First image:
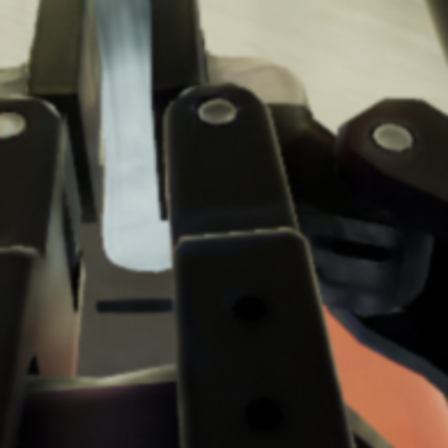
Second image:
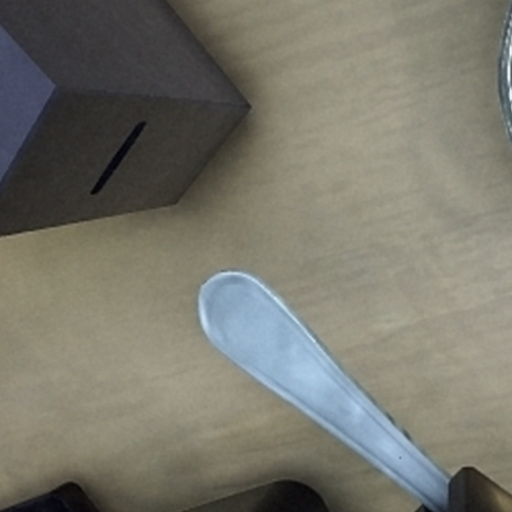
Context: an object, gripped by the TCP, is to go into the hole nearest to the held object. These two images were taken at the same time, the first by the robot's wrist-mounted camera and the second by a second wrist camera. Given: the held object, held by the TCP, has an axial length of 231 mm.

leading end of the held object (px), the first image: (156, 266)
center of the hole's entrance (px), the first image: (138, 306)
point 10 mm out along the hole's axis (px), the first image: (142, 284)
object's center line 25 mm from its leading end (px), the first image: (148, 206)
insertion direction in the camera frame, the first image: [-0.14, 0.74, 0.66]
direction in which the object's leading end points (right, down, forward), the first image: [0.01, 0.69, 0.73]
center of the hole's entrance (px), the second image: (117, 159)
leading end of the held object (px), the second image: (204, 284)
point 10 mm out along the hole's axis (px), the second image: (154, 199)
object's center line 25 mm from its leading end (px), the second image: (293, 363)
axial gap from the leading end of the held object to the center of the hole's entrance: 30.1 mm
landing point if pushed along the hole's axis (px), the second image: (91, 164)
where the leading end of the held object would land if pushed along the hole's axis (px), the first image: (144, 335)
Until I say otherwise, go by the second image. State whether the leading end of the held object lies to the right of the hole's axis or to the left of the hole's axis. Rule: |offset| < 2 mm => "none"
left
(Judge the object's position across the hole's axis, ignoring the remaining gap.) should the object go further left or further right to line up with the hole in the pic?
further right
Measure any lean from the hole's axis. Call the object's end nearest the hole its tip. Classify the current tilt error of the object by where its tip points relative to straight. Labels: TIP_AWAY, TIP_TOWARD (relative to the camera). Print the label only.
TIP_AWAY
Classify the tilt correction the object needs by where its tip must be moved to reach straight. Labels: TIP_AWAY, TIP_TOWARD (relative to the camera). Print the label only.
TIP_TOWARD
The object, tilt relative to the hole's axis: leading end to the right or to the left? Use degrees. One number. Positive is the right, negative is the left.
-6
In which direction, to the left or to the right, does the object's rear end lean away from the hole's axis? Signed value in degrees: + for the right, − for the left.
6
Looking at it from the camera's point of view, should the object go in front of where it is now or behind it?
behind
